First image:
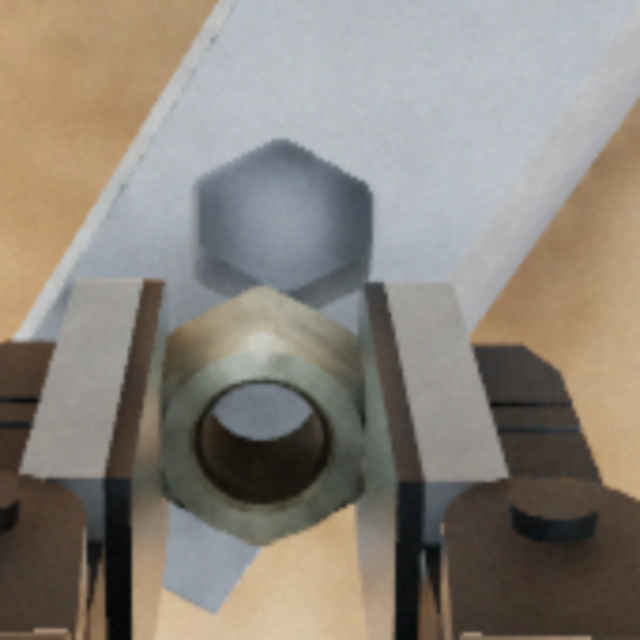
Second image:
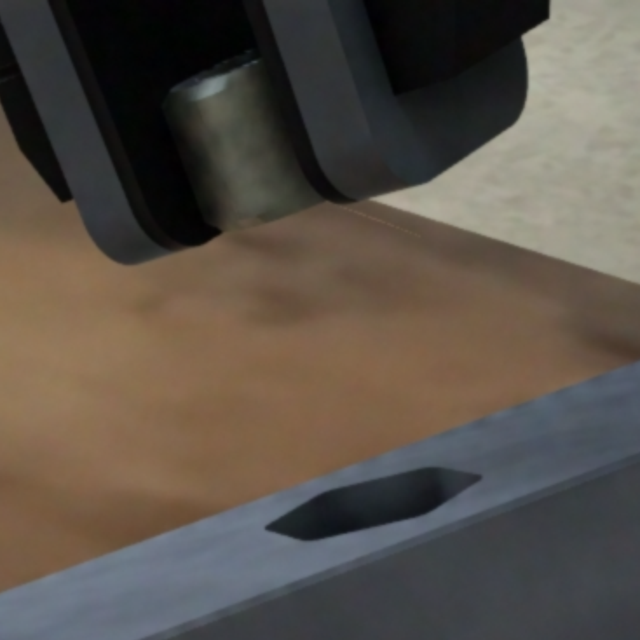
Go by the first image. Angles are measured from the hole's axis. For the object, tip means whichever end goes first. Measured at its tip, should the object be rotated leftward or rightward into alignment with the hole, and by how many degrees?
Rightward, 3°

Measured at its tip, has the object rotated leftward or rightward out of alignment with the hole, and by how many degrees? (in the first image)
Leftward, 3°

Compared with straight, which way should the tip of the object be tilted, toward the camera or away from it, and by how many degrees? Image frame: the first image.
Toward the camera, 6°

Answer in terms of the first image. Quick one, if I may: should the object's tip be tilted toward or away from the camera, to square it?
Toward

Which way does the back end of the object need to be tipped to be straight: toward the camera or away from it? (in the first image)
The back end needs to be tipped away from the camera.

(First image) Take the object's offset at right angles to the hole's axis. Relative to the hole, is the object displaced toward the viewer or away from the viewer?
Away from the viewer
